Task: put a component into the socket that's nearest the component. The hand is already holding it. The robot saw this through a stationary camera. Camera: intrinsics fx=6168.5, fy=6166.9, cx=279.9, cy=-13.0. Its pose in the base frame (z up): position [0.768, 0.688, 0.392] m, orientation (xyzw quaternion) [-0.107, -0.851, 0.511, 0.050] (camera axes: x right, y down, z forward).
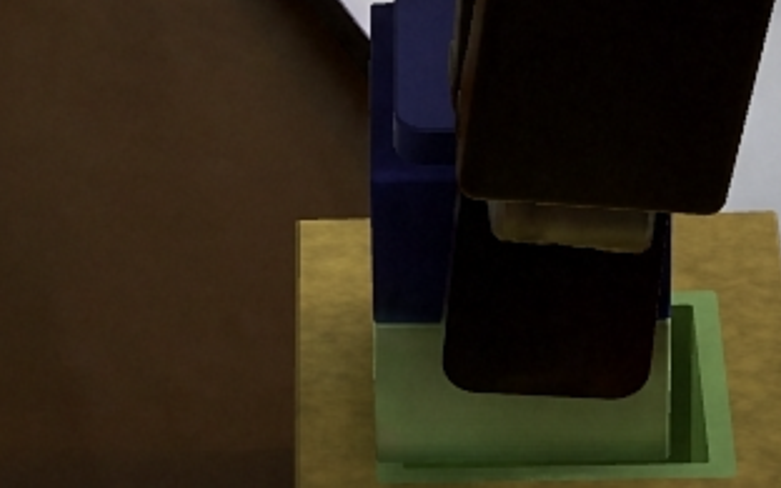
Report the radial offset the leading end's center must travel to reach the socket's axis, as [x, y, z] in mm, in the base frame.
[-3.4, 0.6, 0.0]
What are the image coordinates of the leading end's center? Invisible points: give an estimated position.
(519, 369)
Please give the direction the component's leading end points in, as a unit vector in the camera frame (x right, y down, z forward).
[0.03, 0.81, 0.59]
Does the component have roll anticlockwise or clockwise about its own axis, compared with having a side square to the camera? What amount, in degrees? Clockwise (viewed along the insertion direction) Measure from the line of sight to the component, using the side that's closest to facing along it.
1° anticlockwise
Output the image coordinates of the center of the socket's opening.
(550, 384)
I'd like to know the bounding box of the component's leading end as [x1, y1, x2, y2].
[376, 276, 668, 464]
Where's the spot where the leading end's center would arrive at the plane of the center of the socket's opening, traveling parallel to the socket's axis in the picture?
(519, 386)
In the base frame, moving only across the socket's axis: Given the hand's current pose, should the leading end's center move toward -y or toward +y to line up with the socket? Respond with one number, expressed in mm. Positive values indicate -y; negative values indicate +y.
-0.6
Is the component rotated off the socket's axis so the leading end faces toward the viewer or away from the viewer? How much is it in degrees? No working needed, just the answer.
8° away
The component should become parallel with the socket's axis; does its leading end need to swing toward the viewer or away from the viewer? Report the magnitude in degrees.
8° toward
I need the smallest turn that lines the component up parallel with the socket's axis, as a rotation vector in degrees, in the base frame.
[8, -2, 0]
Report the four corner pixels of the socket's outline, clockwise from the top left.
(398, 309), (692, 304), (709, 463), (402, 469)
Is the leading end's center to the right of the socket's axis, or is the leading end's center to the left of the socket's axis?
Left
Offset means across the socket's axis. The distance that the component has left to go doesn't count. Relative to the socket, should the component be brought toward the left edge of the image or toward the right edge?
It should be brought toward the right edge.
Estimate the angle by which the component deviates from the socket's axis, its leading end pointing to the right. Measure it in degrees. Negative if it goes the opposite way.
0
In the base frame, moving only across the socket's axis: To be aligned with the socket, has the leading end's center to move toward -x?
Yes
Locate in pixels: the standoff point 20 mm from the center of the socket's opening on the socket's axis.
(549, 229)
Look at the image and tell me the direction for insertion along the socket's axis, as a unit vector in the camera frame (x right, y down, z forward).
[0.02, 0.88, 0.47]
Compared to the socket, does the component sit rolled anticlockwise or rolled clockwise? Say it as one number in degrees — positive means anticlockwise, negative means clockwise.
-1
